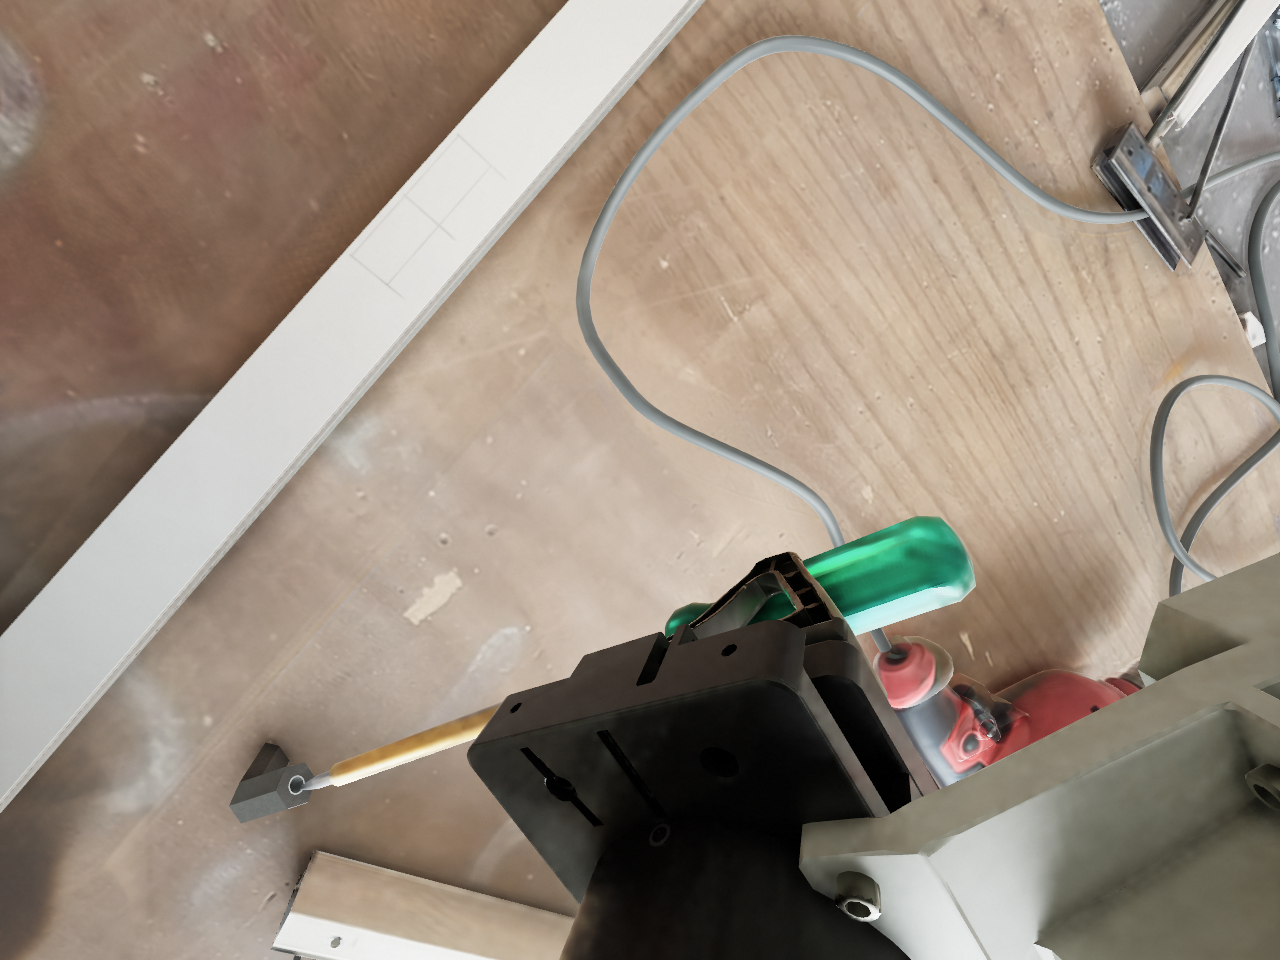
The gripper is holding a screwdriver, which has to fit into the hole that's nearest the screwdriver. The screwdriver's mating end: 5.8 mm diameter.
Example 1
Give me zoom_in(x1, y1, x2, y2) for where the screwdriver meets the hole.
zoom_in(250, 730, 350, 830)
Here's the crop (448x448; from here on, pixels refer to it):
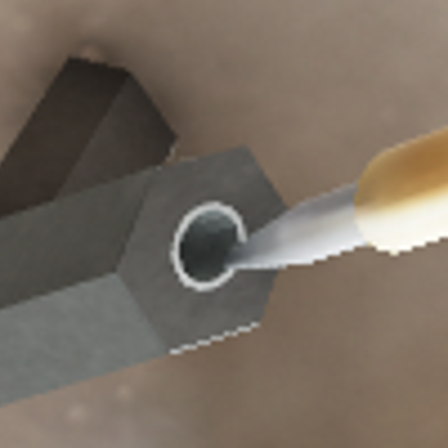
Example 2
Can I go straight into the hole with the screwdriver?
Not yet. Tilt the screwdriver's tail end 5° away from the camera, pivoting on its leading end. Move the screwdriver 1.9 mm up in the image and 0.6 mm toward the camera. Then slide it straight in.
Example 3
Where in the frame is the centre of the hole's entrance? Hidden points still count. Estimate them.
(209, 245)
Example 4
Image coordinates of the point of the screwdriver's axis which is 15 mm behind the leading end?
(326, 224)
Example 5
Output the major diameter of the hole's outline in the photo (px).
75 px
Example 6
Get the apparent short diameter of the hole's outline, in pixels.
59 px
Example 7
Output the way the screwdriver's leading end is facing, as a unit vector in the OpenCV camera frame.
[-0.84, 0.42, 0.34]
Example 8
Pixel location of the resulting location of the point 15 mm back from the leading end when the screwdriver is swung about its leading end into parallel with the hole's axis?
(338, 224)
